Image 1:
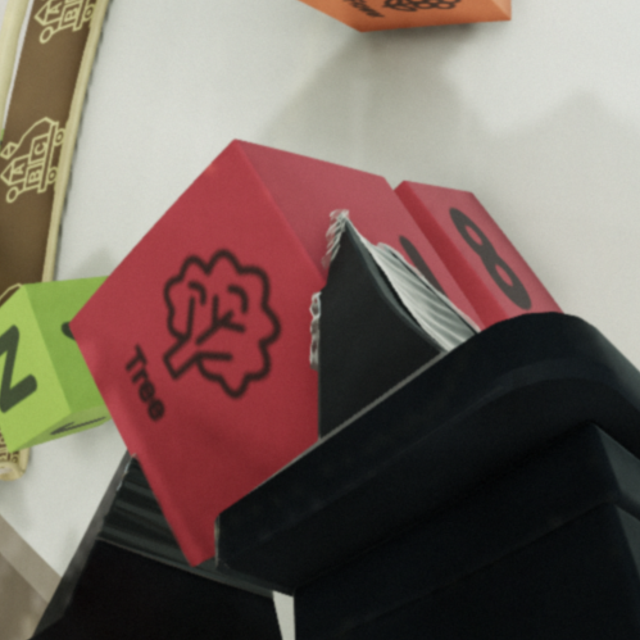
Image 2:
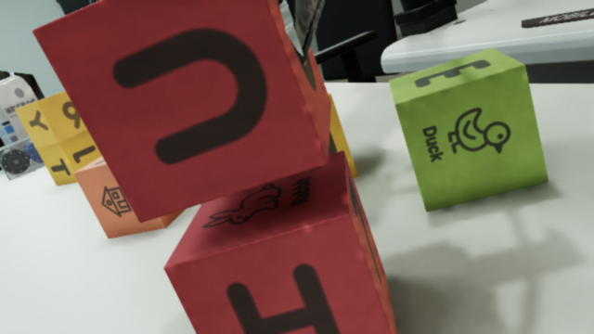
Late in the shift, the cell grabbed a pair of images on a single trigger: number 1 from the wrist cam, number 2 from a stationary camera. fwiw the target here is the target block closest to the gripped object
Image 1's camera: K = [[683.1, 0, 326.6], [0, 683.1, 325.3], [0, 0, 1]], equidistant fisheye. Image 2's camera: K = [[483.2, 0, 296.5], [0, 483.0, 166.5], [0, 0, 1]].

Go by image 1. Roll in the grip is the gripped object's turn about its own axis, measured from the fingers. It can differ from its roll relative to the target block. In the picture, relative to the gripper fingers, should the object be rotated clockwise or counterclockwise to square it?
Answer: It should be rotated counterclockwise.
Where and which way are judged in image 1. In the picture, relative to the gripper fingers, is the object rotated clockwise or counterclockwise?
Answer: It's rotated clockwise.
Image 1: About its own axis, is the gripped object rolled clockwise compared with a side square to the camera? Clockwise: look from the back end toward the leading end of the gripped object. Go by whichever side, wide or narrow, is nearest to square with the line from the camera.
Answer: No
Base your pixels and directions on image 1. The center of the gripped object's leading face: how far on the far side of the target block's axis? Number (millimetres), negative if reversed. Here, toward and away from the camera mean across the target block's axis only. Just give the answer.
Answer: 0.3
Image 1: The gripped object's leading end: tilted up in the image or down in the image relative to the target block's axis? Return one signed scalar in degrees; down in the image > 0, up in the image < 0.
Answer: 3
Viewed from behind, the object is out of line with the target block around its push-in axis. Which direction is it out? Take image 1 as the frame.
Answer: Clockwise
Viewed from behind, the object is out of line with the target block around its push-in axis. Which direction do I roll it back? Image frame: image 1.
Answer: Counterclockwise
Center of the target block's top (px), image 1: (390, 331)
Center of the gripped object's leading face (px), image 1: (360, 340)
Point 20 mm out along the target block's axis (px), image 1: (349, 344)
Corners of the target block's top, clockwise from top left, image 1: (264, 309), (403, 177), (540, 357), (376, 473)
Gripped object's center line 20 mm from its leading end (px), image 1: (309, 349)
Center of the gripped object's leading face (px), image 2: (247, 156)
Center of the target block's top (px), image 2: (265, 200)
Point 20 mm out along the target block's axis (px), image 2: (240, 138)
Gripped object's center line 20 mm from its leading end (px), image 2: (218, 90)
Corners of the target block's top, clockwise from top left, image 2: (207, 192), (344, 149), (351, 213), (161, 268)
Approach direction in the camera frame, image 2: [0.33, 0.89, 0.30]
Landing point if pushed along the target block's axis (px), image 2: (265, 200)
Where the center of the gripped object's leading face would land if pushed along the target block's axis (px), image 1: (389, 331)
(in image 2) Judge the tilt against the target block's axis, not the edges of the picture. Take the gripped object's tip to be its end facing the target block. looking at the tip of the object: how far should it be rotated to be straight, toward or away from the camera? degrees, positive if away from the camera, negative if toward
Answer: -3°
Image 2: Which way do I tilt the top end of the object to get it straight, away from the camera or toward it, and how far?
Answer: Away from the camera, 3 degrees
